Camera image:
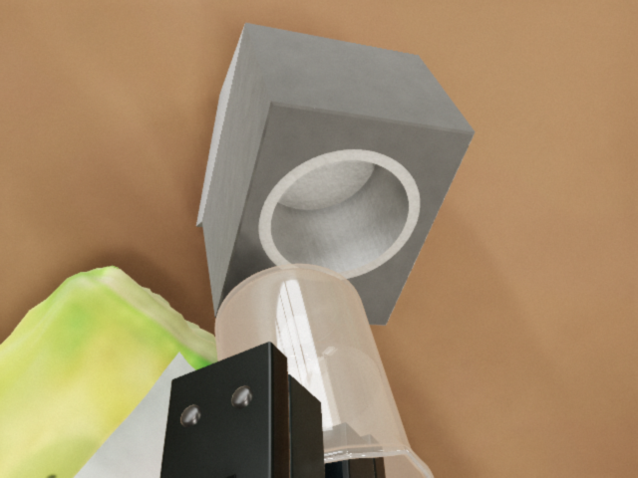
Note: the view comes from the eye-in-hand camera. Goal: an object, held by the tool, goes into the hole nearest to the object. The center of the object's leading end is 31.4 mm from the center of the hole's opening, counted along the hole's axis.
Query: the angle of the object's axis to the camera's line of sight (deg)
47
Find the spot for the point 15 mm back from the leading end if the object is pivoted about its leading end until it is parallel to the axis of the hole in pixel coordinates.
[299, 360]
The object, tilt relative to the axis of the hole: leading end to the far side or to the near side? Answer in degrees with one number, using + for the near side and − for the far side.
1
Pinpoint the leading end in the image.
[287, 311]
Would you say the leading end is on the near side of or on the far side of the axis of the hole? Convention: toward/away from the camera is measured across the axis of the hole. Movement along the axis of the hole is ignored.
near side
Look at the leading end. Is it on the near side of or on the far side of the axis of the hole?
near side
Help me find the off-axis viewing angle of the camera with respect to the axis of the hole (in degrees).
41
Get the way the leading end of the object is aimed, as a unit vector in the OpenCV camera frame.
[-0.19, -0.64, 0.74]
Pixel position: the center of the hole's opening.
[340, 220]
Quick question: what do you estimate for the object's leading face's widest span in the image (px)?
139
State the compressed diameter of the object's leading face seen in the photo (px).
94
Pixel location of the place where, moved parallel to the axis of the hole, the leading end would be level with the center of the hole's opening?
[266, 227]
